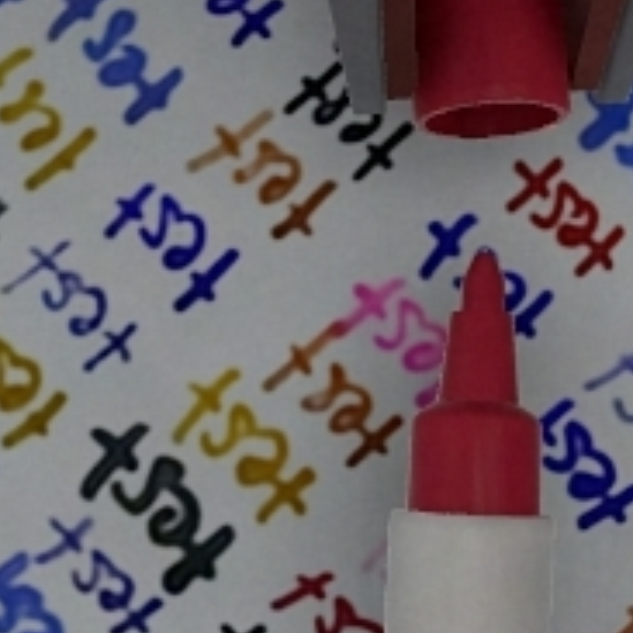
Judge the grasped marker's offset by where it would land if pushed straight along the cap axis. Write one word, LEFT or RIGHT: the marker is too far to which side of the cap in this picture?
LEFT
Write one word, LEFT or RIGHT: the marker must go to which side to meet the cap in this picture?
RIGHT
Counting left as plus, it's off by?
2 mm
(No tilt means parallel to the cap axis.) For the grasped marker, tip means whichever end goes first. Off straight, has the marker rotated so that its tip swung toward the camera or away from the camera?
Away from the camera
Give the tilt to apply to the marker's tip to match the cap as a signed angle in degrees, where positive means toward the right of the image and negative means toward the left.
-7°
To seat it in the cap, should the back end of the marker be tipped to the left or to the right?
right
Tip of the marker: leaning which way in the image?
Right
